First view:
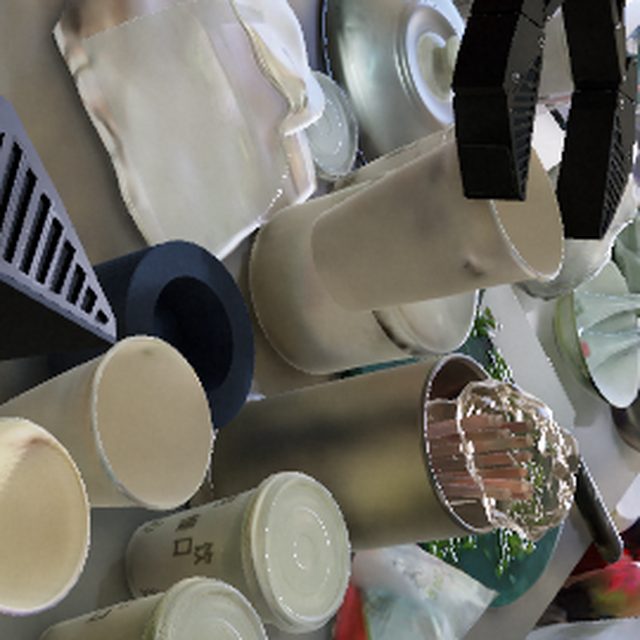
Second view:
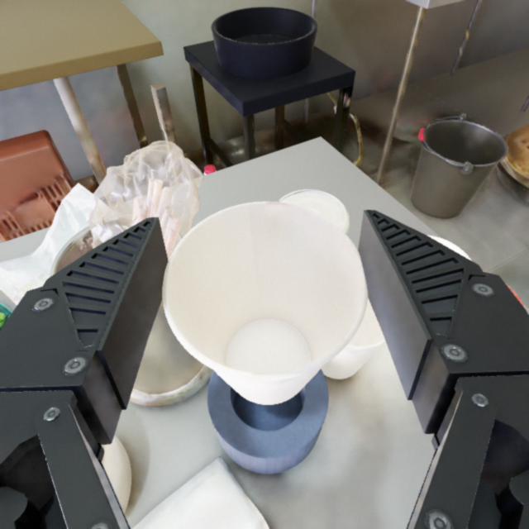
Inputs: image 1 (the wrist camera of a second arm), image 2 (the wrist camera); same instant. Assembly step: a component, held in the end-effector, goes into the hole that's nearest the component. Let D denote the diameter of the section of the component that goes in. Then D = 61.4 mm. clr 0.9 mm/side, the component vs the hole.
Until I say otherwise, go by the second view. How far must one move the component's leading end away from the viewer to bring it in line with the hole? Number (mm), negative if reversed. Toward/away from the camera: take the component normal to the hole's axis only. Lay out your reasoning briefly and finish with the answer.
The second view: leading end at [267, 360], hole at [267, 391]
The first view: leading end at [342, 262], hole at [194, 334]
Let g be the gap along the axis, d the offset away from the second view's camera, and s the offset to the right in the second view
s ≈ 0.3 mm
In the second view it looks 17.8 mm out along the axis: 0.35 g + 0.94 d = 17.8
In the first view it looks 77.6 mm out along the axis: 0.77 g - 0.2 d - 0.61 s = 77.6
Solving: g = 96.6 mm, d = -17.0 mm
Answer: +17.0
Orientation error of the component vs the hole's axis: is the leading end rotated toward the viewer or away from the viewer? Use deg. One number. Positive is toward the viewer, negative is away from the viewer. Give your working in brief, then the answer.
If it were straight, the component would be seen about 25° from end-on
It's seen about 19° from end-on
Its tail end leans 25 - 19 = 6° toward the viewer, so its leading end points away from the viewer
Answer: -6
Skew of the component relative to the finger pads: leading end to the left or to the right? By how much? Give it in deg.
0 degrees
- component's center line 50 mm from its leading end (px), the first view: [430, 229]
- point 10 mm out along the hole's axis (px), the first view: [208, 331]
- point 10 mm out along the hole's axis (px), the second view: [267, 386]
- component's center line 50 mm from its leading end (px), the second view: [266, 327]
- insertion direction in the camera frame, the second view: [0.01, 0.64, 0.77]
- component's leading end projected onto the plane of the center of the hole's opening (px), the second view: [268, 412]
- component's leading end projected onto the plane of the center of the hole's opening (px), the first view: [193, 303]
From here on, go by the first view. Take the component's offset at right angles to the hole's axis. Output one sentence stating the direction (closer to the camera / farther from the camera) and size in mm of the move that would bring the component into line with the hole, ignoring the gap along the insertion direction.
Move it 5.4 mm closer to the camera.
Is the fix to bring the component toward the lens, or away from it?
Toward the lens, 5.4 mm.
